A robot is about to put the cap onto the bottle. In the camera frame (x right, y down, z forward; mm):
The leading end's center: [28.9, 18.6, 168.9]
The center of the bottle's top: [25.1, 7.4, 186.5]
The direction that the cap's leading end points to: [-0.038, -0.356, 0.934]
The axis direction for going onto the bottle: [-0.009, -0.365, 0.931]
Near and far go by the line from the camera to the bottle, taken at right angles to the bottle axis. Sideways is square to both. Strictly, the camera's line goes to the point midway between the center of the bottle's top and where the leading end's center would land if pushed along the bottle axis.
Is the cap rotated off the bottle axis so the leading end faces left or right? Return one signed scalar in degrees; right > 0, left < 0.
-2

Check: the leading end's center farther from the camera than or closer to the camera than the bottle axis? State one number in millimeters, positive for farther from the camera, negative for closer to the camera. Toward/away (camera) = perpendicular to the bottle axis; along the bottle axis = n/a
5.0

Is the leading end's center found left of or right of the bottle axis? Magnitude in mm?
2.0 mm right
